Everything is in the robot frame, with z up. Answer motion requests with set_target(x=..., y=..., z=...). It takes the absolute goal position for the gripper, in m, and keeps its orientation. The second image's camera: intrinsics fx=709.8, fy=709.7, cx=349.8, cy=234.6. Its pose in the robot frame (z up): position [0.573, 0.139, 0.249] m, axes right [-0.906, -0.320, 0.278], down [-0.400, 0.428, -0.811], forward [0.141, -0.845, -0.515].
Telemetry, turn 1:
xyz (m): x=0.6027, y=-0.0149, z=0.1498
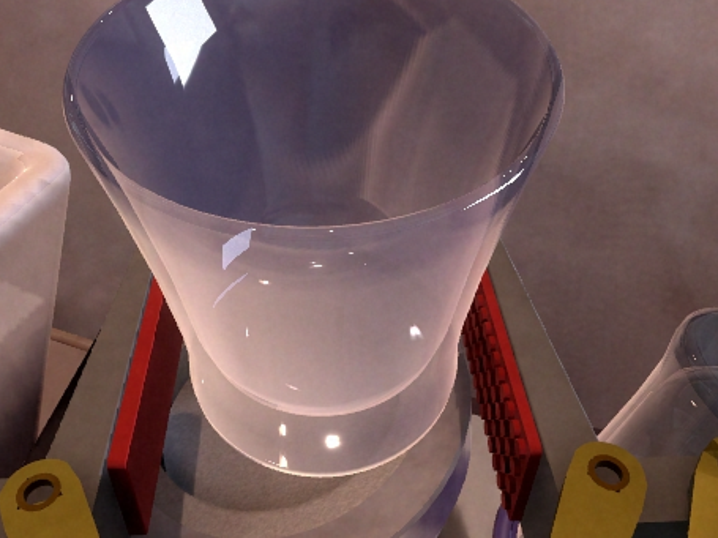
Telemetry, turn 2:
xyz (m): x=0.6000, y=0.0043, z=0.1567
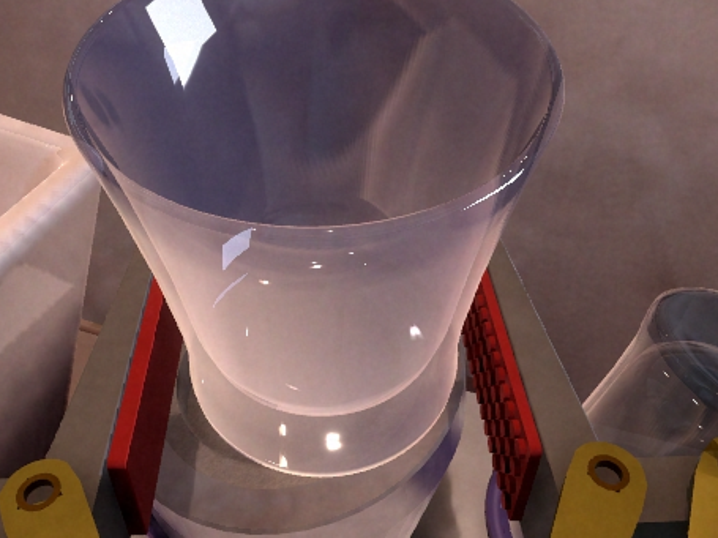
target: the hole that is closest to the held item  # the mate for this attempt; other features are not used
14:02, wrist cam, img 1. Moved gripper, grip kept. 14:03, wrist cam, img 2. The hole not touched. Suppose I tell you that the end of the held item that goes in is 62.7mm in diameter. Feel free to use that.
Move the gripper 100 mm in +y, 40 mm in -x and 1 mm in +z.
set_target(x=0.5600, y=0.1043, z=0.1577)
